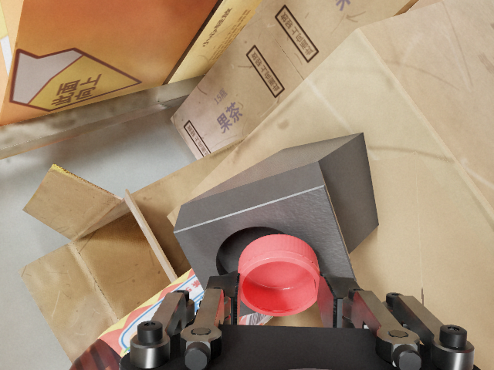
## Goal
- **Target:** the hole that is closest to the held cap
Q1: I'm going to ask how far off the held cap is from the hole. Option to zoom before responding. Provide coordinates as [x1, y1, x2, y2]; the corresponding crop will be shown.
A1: [190, 130, 430, 370]
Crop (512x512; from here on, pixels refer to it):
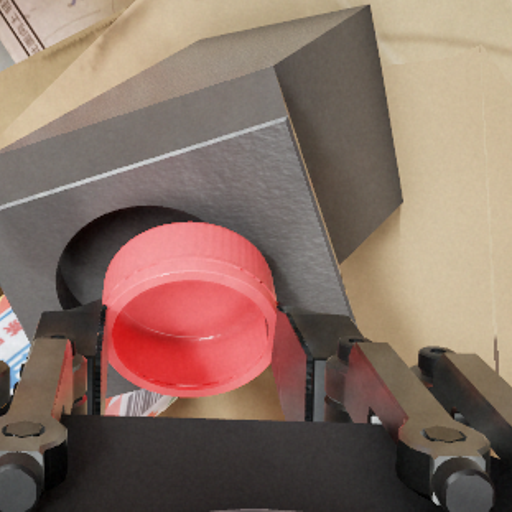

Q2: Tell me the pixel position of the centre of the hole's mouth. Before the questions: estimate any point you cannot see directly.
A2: (147, 283)

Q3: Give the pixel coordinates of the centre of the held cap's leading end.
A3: (187, 281)

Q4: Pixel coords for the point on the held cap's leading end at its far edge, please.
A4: (189, 338)

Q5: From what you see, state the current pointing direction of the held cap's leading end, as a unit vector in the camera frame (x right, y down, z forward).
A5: [0.02, -0.56, 0.83]

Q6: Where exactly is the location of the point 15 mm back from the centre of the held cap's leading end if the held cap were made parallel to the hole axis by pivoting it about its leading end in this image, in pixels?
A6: (190, 322)

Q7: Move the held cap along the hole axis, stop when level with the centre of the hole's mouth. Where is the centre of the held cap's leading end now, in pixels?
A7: (187, 271)

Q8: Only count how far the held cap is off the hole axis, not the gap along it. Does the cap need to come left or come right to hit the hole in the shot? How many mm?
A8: Left, 9.5 mm

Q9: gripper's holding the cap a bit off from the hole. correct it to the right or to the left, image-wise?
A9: to the left

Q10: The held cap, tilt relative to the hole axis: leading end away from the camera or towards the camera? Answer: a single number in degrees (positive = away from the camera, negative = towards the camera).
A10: -7

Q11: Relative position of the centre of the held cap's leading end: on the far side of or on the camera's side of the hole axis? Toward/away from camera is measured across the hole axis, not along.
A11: camera's side
